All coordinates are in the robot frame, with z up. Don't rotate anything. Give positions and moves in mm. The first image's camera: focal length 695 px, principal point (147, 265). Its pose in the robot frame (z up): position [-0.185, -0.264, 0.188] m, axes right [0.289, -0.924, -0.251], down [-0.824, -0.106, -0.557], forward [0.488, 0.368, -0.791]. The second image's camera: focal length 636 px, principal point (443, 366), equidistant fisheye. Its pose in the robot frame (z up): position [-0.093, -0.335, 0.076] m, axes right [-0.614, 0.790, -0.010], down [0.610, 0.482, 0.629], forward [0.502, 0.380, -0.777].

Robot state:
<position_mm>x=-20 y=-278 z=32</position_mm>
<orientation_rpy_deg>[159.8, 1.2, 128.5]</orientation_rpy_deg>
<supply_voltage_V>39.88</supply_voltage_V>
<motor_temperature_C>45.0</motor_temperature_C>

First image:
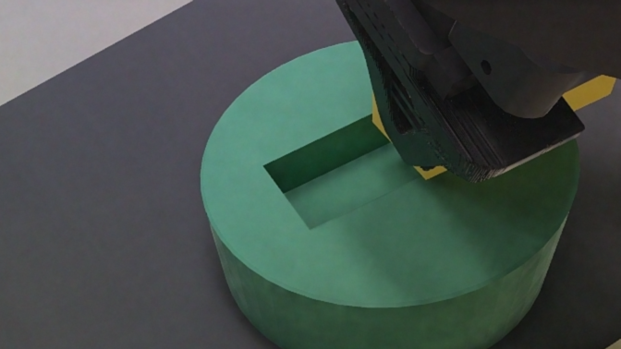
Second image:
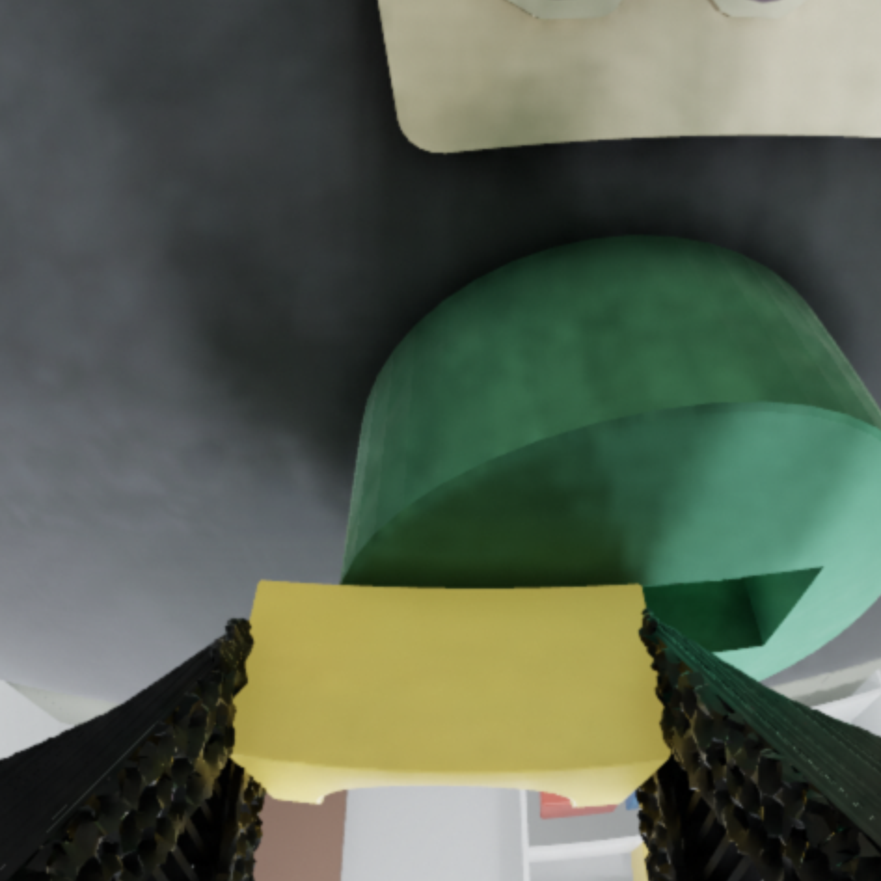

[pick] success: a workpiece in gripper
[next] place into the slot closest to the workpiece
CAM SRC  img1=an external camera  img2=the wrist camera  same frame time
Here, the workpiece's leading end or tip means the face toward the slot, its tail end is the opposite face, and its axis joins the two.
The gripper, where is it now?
x=-20 y=-278 z=32

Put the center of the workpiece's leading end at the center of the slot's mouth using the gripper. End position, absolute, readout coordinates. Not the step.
x=-38 y=-249 z=31

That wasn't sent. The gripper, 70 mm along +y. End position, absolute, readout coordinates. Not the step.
x=-20 y=-208 z=32
